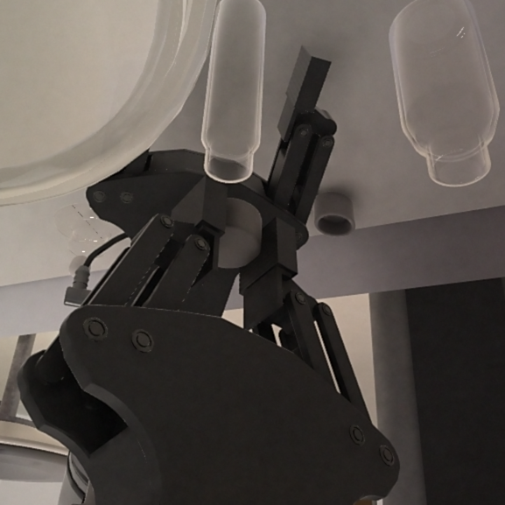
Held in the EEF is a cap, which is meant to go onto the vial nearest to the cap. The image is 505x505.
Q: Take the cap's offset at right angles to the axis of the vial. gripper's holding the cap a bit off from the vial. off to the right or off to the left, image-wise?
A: to the right

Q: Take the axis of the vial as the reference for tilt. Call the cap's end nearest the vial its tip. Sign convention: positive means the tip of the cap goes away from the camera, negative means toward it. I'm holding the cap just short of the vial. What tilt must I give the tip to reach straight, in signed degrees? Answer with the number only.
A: -11.6
